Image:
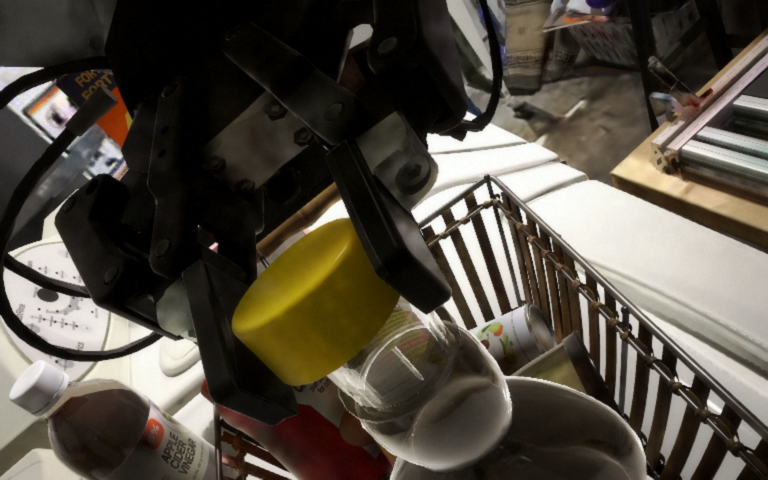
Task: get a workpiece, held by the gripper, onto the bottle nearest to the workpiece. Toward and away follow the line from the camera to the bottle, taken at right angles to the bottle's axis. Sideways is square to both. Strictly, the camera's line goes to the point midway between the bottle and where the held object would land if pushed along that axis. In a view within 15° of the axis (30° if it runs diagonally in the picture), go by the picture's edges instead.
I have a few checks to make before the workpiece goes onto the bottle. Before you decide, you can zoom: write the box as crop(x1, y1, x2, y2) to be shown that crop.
crop(170, 170, 480, 480)
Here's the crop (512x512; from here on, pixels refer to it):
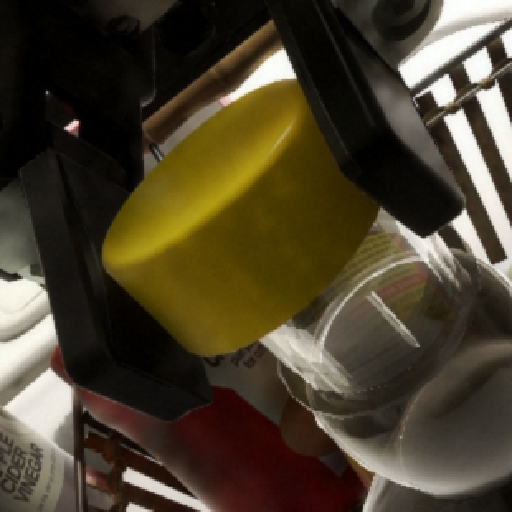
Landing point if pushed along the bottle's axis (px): (318, 290)

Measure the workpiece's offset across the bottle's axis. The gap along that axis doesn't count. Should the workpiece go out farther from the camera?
Yes

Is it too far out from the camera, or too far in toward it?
Too far in toward the camera, 6.3 mm.

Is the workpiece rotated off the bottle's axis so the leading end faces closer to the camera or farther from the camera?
Closer
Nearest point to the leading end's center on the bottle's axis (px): (282, 212)
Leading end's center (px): (281, 252)
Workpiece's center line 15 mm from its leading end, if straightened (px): (211, 182)
